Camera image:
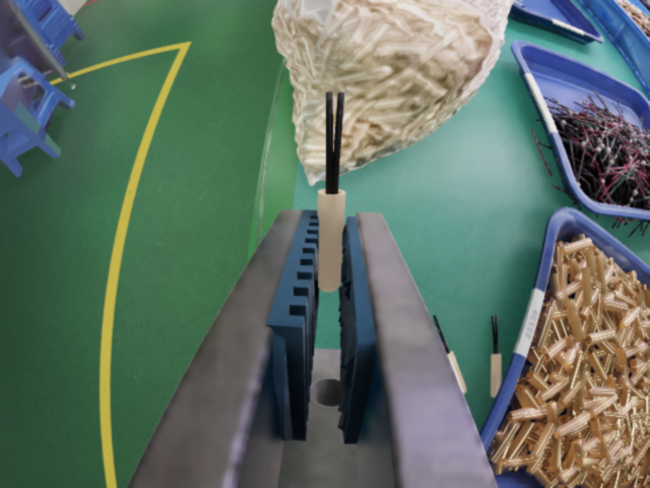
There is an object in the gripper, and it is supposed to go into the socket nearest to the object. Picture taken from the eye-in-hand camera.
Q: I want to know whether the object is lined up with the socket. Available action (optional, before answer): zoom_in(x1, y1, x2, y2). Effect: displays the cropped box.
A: zoom_in(110, 110, 460, 460)
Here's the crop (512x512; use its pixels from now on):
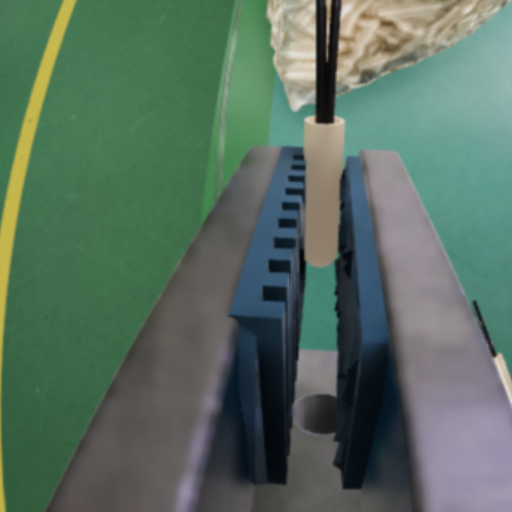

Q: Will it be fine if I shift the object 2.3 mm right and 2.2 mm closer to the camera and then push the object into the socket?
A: Not yet. Tilt the object's tail end 6.2° farther from the camera, pivoting on its leading end. Then make that move, and guide it straight in.
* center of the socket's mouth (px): [322, 413]
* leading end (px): [319, 261]
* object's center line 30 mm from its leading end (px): [326, 71]
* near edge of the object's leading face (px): [318, 270]
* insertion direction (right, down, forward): [-0.05, 0.96, 0.29]
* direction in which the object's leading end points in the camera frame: [-0.03, 0.92, 0.39]
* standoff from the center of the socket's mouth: 31.2 mm
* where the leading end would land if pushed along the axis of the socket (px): [311, 404]
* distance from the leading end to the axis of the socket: 3.2 mm
